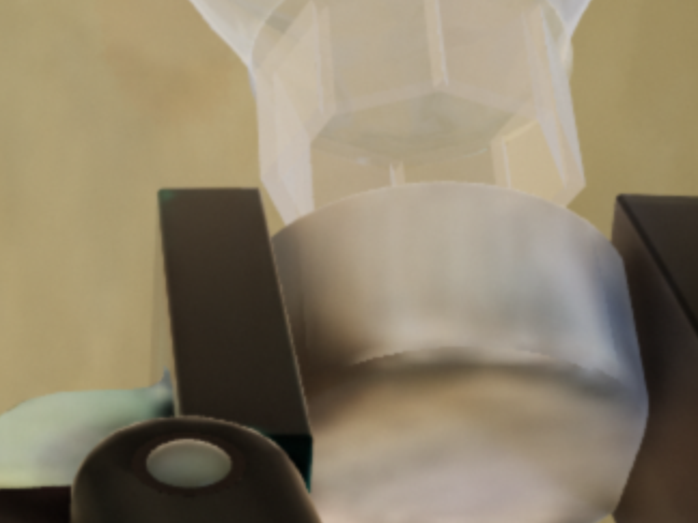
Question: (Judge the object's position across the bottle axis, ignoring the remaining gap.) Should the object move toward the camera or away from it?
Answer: toward
